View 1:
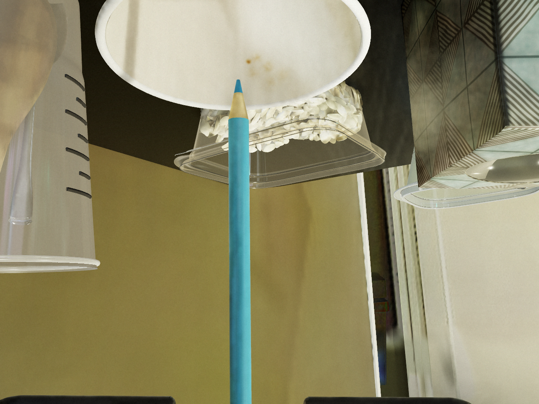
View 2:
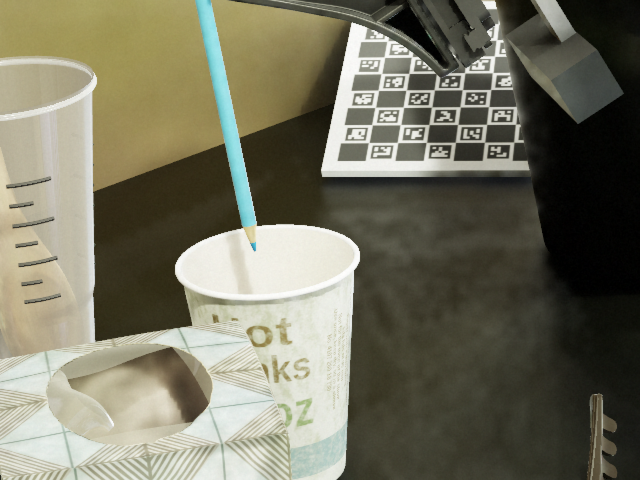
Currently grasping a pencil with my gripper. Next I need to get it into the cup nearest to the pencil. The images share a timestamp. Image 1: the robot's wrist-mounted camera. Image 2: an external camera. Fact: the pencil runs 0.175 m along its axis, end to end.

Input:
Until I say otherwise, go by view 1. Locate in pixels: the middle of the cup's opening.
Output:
(236, 58)
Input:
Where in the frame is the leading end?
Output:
(238, 79)
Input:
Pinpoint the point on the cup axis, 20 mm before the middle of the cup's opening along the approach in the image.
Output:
(237, 114)
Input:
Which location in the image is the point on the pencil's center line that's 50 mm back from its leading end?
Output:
(239, 222)
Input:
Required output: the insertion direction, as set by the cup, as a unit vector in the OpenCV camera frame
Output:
[-0.04, -0.98, 0.19]
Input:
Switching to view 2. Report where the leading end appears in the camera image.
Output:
(255, 251)
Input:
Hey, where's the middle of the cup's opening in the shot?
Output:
(267, 258)
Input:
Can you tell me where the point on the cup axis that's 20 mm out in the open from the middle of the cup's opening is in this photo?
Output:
(263, 220)
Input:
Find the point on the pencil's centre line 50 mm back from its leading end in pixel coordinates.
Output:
(234, 155)
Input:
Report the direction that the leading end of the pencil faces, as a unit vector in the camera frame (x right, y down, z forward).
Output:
[0.18, 0.91, 0.37]
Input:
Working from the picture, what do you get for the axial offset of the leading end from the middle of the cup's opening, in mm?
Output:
4.7 mm
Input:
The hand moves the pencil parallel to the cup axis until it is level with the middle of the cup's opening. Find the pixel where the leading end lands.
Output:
(255, 260)
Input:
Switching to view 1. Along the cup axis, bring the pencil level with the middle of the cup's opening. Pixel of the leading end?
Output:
(237, 66)
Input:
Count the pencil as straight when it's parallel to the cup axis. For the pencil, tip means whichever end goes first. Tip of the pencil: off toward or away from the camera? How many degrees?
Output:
Toward, 6°
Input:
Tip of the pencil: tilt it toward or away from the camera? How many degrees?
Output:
Away, 6°
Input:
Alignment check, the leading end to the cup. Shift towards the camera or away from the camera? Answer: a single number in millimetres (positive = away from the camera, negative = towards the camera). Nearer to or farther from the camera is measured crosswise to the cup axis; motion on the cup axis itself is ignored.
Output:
-5.6
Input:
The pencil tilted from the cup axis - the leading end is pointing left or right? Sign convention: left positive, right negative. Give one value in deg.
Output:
-1
